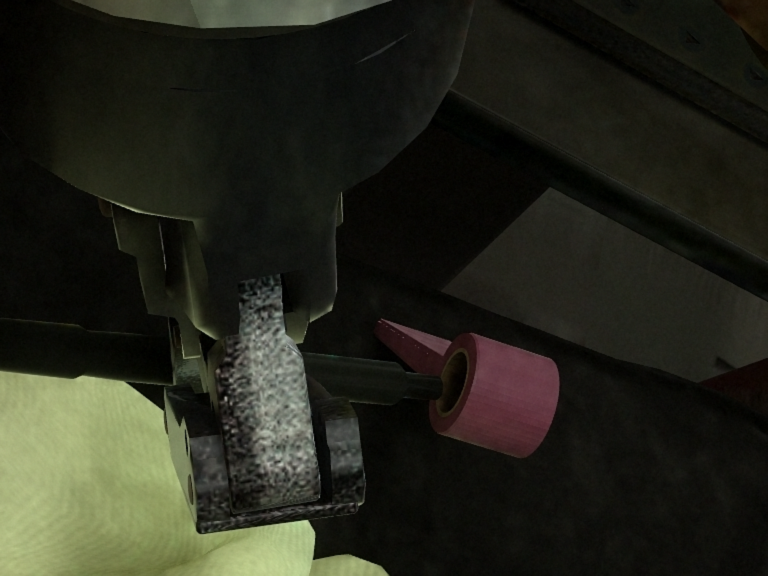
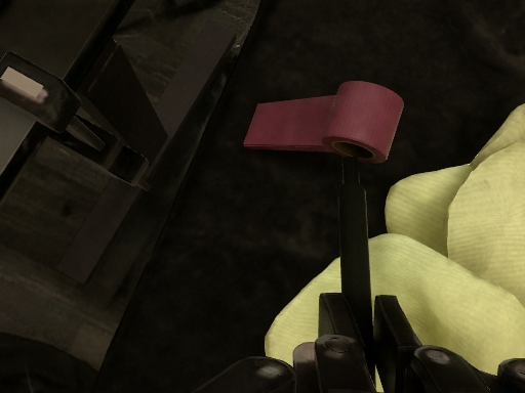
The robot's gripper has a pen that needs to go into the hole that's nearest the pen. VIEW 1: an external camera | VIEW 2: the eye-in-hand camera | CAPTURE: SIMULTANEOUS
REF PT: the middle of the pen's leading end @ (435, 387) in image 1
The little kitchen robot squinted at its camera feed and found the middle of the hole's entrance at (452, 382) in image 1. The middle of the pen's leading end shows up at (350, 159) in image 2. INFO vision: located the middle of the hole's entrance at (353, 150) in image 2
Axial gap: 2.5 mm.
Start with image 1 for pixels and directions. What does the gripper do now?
Tilt the pen's back end 9° up in the image and 19° away from the camera, pivoting on its leading end. Shift the pen 2 mm up in the image and 3 mm toward the camera. Then push it straight in.
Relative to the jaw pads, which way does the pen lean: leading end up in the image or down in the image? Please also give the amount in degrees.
Down, 1°
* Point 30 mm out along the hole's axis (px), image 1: (336, 345)
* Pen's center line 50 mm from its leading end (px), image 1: (259, 370)
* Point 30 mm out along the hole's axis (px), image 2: (327, 226)
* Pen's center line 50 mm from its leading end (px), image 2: (356, 293)
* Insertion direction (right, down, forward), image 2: [0.33, -0.93, 0.15]
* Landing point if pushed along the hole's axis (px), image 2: (352, 153)
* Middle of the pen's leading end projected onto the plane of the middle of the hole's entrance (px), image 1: (444, 390)
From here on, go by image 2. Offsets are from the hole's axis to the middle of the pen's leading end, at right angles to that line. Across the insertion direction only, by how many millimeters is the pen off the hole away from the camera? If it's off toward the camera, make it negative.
+4 mm
